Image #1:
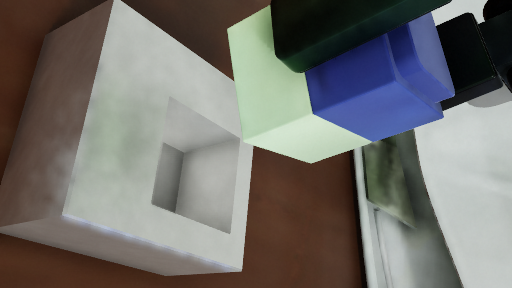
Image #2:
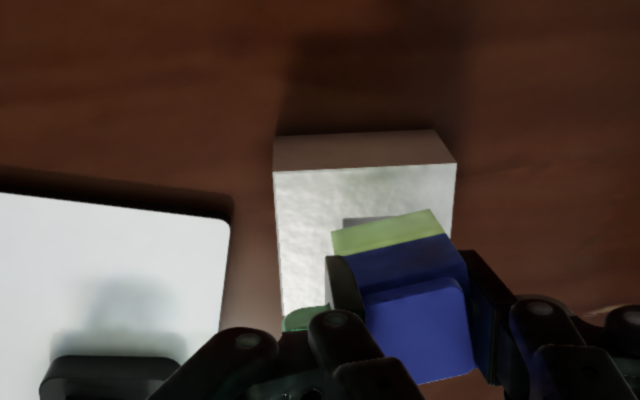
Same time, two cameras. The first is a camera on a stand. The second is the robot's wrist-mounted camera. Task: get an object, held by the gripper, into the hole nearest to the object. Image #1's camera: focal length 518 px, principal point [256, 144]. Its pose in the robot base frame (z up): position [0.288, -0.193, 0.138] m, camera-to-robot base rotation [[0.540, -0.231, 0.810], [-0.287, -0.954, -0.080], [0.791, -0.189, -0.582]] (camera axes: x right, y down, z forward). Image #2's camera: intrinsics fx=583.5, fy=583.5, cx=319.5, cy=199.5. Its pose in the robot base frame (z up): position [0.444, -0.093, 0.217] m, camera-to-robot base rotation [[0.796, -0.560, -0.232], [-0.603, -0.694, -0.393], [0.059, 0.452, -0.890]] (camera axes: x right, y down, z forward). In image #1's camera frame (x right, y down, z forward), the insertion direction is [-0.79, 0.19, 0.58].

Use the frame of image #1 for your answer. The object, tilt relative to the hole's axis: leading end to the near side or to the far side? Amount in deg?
4° to the near side
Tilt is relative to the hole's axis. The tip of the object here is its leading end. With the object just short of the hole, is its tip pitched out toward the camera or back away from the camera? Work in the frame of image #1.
Out toward the camera
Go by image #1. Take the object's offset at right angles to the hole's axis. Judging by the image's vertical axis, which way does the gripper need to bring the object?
Down
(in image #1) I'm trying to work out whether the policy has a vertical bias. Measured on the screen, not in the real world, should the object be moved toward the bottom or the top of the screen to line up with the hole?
Bottom
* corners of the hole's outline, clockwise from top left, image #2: [342, 218], [432, 213], [427, 288], [343, 292]
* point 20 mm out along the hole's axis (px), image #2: [395, 285]
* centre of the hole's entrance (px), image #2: [386, 254]
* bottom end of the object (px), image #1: [270, 99]
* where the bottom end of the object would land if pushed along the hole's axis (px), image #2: [377, 222]
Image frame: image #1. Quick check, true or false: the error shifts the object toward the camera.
False
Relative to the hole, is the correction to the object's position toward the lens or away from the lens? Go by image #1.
Toward the lens
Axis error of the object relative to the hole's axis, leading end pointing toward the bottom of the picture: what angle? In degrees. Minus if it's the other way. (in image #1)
7
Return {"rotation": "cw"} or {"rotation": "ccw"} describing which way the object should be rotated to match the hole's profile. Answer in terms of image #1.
{"rotation": "cw"}
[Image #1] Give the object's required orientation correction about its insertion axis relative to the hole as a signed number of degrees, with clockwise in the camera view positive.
11°
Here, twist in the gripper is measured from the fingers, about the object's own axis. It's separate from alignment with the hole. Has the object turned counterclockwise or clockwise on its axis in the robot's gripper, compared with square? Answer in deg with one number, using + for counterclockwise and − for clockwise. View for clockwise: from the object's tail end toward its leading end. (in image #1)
12
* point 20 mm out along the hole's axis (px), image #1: [253, 155]
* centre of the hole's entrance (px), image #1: [200, 167]
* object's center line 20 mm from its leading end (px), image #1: [334, 71]
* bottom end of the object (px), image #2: [389, 264]
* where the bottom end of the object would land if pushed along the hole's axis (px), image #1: [198, 121]
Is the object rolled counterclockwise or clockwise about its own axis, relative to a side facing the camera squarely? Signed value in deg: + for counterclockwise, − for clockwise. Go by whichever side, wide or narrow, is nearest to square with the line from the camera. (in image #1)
-28
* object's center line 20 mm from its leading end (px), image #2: [400, 294]
